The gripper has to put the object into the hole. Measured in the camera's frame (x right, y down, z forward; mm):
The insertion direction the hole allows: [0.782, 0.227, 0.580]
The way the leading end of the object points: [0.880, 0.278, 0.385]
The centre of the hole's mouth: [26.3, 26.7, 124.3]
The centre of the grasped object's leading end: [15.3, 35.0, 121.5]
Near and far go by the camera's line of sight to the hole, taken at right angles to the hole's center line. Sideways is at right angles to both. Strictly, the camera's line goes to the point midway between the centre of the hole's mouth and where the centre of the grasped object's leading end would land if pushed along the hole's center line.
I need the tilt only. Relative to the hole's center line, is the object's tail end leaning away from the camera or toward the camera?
Away
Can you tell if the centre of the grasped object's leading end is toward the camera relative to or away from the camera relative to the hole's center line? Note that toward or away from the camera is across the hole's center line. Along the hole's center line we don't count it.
Away
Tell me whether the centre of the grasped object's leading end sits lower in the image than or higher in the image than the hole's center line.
Lower
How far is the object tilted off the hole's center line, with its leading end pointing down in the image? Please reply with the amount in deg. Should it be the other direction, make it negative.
4.7
